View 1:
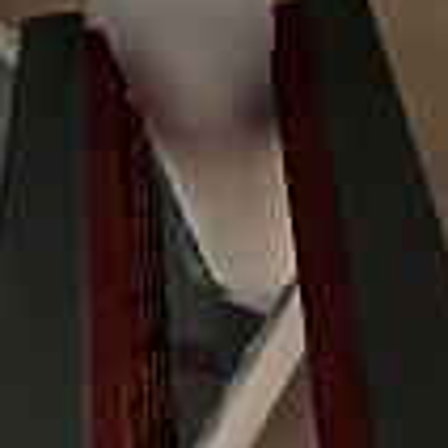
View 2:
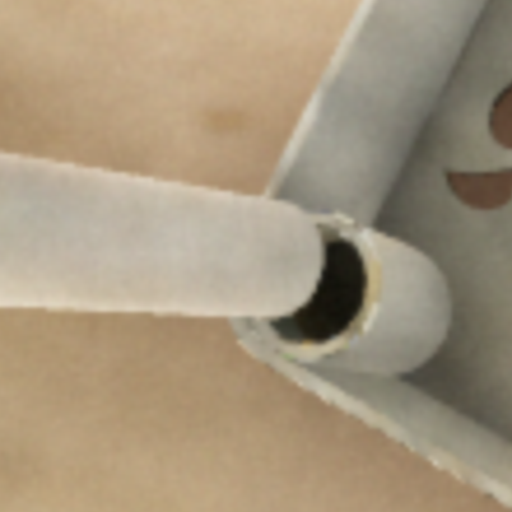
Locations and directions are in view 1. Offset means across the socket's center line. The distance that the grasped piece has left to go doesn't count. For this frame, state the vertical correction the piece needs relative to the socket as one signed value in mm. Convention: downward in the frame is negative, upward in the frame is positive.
+2.4 mm

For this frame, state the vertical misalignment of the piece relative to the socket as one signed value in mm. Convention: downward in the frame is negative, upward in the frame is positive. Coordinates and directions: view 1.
-2.4 mm

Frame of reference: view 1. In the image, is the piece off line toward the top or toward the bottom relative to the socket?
Toward the bottom

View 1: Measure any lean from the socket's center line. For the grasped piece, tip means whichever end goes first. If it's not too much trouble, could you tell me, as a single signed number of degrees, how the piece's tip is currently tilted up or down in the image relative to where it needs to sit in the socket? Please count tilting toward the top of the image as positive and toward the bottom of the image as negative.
-4°

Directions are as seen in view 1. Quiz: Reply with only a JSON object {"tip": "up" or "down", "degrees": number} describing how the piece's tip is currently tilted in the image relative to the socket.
{"tip": "down", "degrees": 4}

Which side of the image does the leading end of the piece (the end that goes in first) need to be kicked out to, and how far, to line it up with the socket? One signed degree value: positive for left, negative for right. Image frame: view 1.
-9°

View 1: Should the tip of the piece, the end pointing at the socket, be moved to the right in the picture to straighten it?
Yes

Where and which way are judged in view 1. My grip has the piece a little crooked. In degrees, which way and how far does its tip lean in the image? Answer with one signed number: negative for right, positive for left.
9°

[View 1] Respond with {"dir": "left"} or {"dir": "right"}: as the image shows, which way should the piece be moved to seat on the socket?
{"dir": "left"}
